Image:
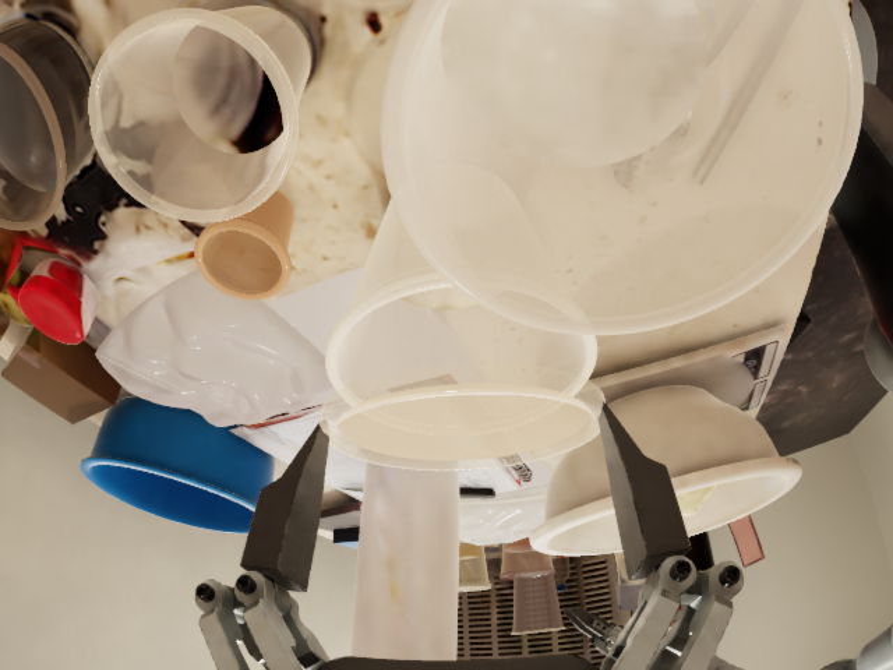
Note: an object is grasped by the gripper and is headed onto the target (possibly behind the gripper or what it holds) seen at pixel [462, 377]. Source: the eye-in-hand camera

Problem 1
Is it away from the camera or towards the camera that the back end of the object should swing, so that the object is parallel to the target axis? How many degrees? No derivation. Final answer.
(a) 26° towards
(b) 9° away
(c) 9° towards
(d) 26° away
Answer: c

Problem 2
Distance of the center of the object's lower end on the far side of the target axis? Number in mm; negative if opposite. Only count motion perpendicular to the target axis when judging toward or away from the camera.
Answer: 1.0

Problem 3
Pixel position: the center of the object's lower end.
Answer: (463, 423)

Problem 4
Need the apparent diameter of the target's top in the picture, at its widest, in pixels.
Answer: 272 px

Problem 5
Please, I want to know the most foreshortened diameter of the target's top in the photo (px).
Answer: 158 px

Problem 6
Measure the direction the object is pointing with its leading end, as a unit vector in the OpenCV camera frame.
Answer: [-0.03, -0.87, 0.49]

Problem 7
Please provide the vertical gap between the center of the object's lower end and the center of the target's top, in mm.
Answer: 20.0 mm

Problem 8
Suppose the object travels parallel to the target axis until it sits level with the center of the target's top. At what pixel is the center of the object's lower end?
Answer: (461, 379)

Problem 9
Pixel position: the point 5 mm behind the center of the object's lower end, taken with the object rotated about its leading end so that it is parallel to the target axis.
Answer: (464, 435)
